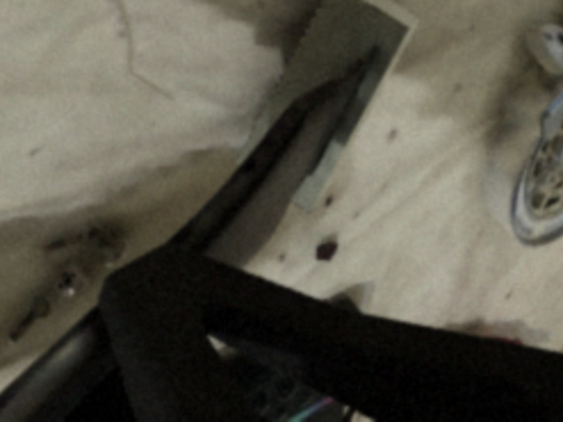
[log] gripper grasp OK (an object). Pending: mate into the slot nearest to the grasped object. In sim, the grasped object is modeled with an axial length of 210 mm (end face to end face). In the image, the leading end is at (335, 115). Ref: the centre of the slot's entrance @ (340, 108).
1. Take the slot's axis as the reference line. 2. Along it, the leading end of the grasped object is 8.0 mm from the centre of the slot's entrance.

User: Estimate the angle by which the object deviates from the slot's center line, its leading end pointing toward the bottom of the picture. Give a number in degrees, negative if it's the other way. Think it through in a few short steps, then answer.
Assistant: Leading end at (335, 115)
50 mm back along its center line: (248, 200)
If it were straight, that would be at (276, 172)
The difference has a component of 31.8 px toward the bottom of the picture
At about 4.76 px/mm, that's 31.8 / 4.76 = 6.7 mm
Its tail end leans asin(6.7 / 50) = 8° that way, so its leading end points toward the top of the picture
=> -8
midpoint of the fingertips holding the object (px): (109, 311)
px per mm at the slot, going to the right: 3.1
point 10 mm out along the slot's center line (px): (331, 116)
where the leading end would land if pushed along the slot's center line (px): (342, 109)
